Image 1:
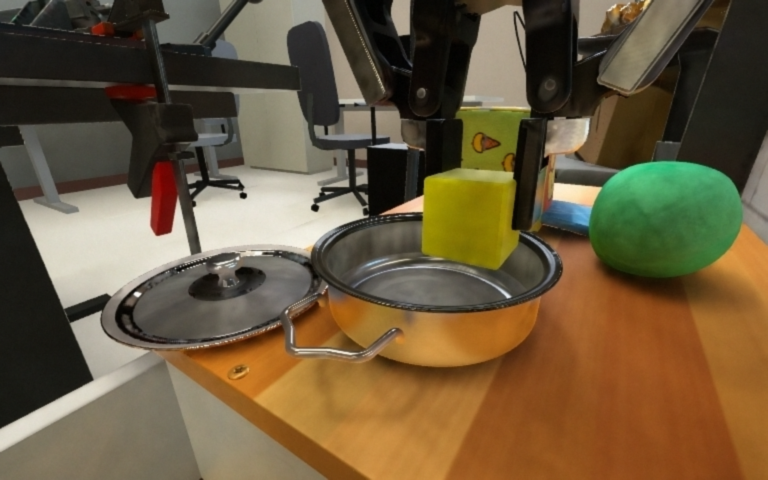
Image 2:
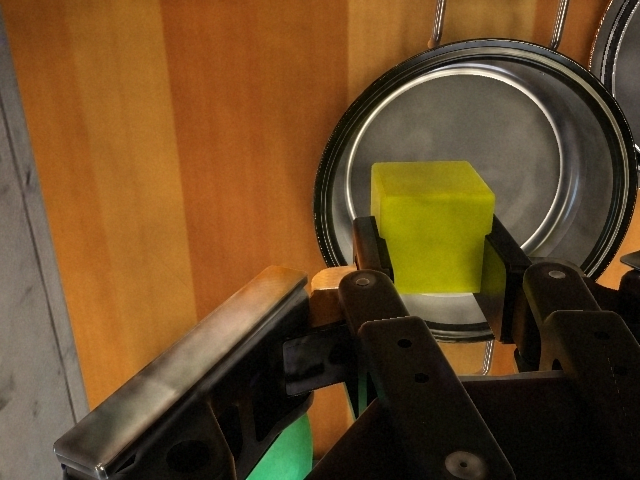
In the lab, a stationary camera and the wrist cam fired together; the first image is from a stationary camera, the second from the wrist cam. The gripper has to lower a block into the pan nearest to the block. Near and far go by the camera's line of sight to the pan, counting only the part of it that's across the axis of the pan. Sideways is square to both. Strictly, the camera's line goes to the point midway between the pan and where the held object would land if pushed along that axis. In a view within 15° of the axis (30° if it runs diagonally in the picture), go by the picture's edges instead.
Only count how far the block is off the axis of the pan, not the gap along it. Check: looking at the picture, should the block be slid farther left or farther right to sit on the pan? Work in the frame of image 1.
Farther left
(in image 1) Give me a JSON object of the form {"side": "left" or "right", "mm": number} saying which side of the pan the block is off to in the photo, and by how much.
{"side": "right", "mm": 16}
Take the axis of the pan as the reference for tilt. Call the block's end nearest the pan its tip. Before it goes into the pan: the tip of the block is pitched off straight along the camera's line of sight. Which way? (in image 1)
Toward the lens
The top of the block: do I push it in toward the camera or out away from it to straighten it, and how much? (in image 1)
In toward the camera, 2 degrees
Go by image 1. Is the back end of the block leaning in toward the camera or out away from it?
away
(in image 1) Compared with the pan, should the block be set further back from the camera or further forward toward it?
Further back
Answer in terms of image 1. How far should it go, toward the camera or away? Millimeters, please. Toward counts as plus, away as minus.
-8 mm
